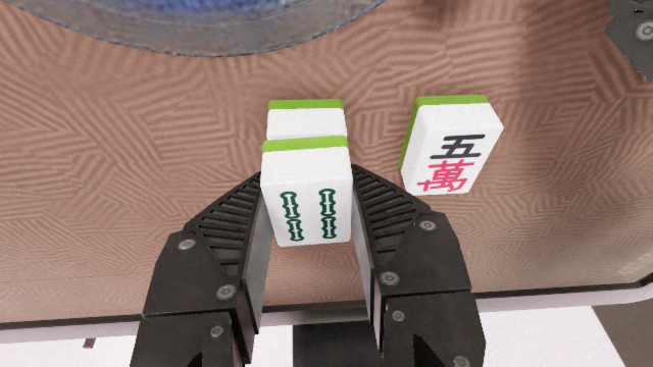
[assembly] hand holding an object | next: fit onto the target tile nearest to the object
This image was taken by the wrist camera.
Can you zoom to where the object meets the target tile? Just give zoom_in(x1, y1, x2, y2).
zoom_in(220, 90, 370, 240)
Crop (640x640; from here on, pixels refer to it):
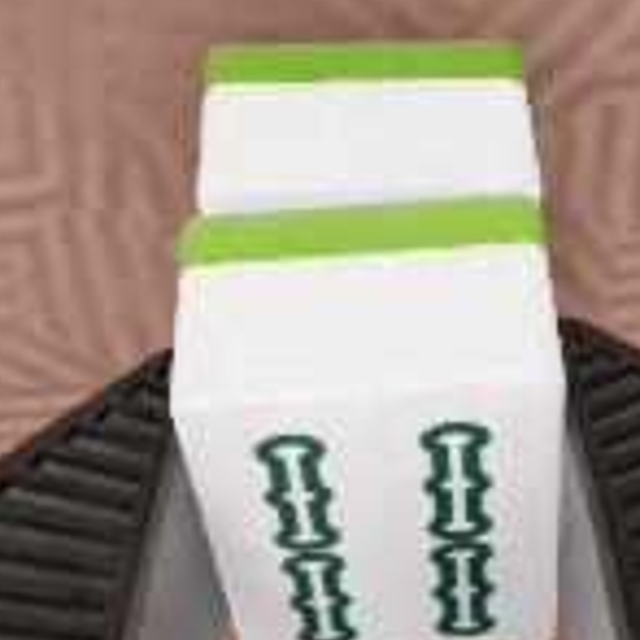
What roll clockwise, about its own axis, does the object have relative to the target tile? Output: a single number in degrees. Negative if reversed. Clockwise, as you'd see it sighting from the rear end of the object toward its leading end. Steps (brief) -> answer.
Across its leading end, its midline runs from (219, 372) to (536, 349)
Matched to the target tile, that would run from (218, 365) to (535, 356)
So it's rolled about 4° counterclockwise
Final answer: -4
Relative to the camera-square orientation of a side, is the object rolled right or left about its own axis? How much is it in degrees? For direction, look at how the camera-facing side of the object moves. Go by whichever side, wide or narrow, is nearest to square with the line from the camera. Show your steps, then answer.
Across its leading end, its midline runs from (219, 372) to (536, 349)
Square to the camera, that would run from (218, 367) to (536, 354)
So it's rolled about 3° left
Final answer: Left, 3 deg
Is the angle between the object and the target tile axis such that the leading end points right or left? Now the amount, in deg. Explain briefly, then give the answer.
Leading end at (378, 360)
20 mm back along its center line: (384, 506)
If it were straight, that would be at (385, 505)
The difference has a component of 0.8 px left
At about 9.64 px/mm, that's 0.8 / 9.64 = 0.1 mm
Its rear end leans asin(0.1 / 20) = 0° that way
Final answer: 0 deg
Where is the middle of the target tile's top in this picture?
(373, 348)
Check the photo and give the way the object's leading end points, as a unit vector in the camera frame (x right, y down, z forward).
[-0.07, -0.77, 0.63]
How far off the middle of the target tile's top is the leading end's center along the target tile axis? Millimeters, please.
3.5 mm
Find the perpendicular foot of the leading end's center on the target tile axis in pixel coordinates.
(374, 371)
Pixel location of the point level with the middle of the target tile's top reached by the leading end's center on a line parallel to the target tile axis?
(377, 337)
